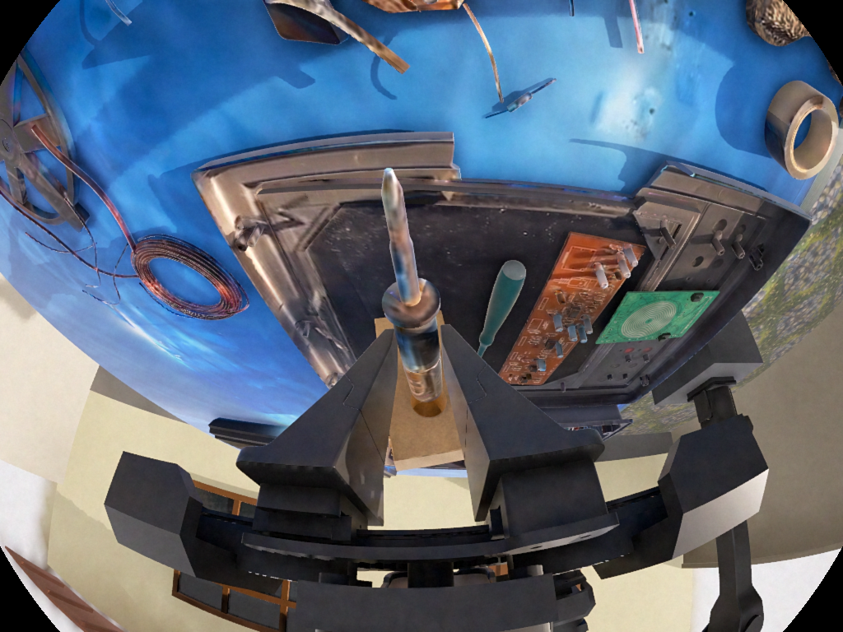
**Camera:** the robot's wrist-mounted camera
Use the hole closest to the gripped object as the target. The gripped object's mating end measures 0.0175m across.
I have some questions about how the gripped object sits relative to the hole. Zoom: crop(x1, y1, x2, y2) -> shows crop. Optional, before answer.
crop(350, 310, 490, 450)
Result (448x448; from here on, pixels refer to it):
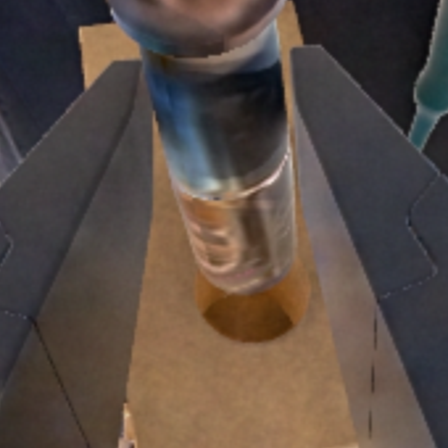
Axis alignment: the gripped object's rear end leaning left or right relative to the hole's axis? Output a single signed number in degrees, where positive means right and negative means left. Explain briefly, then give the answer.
Leading end at (246, 250)
50 mm back along its center line: (220, 108)
If it were straight, that would be at (261, 102)
The difference has a component of 40.0 px left
At about 7.76 px/mm, that's 40.0 / 7.76 = 5.2 mm
Its rear end leans asin(5.2 / 50) = 6° that way, so its leading end points right
=> -6
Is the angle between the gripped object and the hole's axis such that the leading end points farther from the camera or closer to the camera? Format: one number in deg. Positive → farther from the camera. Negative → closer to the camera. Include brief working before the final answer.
Leading end at (246, 250)
50 mm back along its center line: (220, 108)
If it were straight, that would be at (261, 102)
The difference has a component of 9.4 px closer to the camera
At about 6.7 px/mm, that's 9.4 / 6.7 = 1.4 mm
Its rear end leans asin(1.4 / 50) = 2° that way, so its leading end points farther from the camera
=> 2
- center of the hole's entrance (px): (252, 288)
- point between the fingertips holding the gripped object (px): (231, 70)
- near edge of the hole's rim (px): (245, 342)
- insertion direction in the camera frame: [-0.03, 0.57, 0.82]
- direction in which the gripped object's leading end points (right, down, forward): [0.08, 0.56, 0.83]
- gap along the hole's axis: 19.1 mm
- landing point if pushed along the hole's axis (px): (242, 288)
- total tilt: 6°
